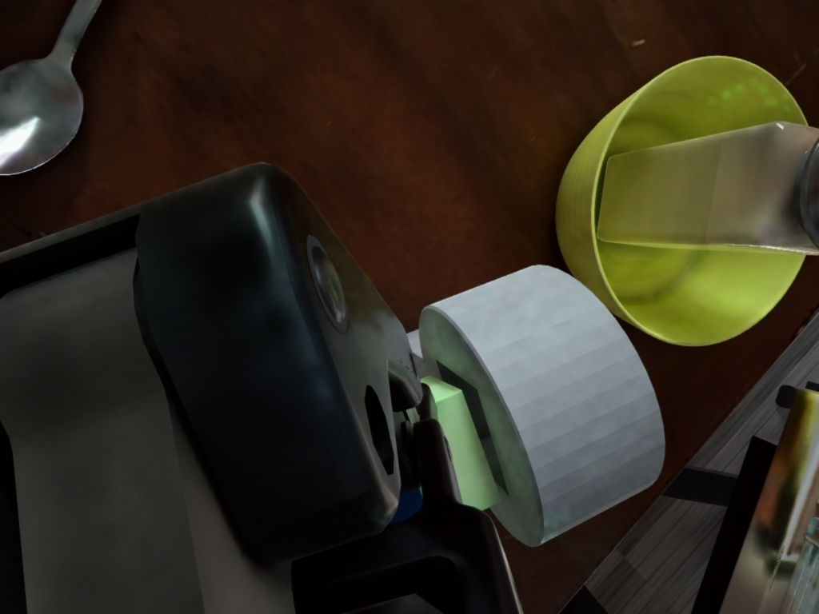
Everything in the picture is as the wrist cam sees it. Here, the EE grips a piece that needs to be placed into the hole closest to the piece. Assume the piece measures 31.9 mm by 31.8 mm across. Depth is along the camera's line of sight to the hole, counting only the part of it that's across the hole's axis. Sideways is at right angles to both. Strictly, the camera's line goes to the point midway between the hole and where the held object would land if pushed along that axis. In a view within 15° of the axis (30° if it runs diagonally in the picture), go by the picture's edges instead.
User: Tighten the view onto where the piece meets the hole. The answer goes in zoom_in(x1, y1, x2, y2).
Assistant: zoom_in(320, 260, 600, 540)
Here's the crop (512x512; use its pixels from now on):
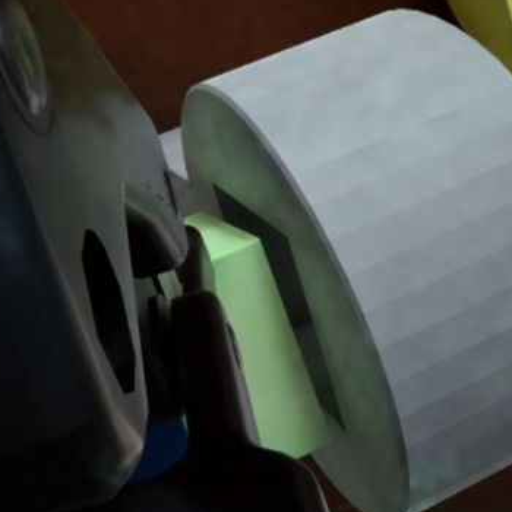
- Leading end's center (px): (260, 314)
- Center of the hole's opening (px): (273, 296)
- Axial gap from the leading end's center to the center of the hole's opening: 0.31 cm
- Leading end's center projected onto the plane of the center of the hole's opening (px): (277, 307)
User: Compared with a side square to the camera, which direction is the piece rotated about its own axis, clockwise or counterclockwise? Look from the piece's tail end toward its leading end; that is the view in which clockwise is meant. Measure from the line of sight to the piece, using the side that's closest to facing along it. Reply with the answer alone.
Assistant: Clockwise
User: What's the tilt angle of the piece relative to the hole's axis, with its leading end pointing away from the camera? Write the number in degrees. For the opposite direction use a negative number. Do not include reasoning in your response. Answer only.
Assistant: 0
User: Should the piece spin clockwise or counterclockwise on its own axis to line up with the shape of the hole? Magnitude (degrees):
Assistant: Clockwise, 10°
